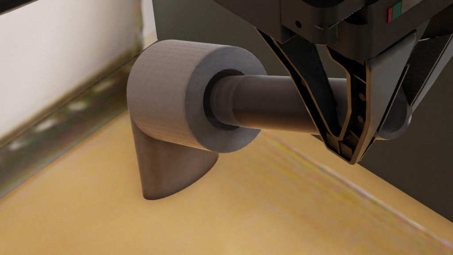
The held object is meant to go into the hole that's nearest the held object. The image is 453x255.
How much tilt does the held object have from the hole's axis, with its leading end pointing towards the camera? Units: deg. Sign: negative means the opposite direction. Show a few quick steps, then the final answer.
If it were straight, the held object would be seen about 36° from end-on
It's seen about 34° from end-on
Its tail end leans 36 - 34 = 2° towards the camera, so its leading end points away from the camera
Answer: -2
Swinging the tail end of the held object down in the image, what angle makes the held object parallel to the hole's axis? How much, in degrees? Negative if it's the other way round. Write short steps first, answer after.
Leading end at (230, 100)
50 mm back along its center line: (306, 105)
If it were straight, that would be at (309, 113)
The difference has a component of 7.2 px up in the image
At about 2.72 px/mm, that's 7.2 / 2.72 = 2.6 mm
Its tail end leans asin(2.6 / 50) = 3° that way, so its leading end points down in the image
Answer: 3
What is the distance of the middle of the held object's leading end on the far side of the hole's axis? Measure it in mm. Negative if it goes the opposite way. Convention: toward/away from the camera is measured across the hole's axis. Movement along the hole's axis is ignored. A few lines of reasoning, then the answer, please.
Leading end at (230, 100), hole at (228, 99)
Gap along the axis ≈ 0.8 mm
Pushed straight in, it lands at (228, 99)
Its miss has a component of 0.2 px away from the camera
Scale that way ≈ 2.01 px/mm
Offset = 0.2 / 2.01 = 0.1 mm
Answer: 0.1
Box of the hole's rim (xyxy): [202, 68, 253, 130]
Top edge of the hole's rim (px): (233, 68)
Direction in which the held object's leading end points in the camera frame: [-0.56, -0.06, 0.83]
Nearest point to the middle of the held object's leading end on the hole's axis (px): (229, 100)
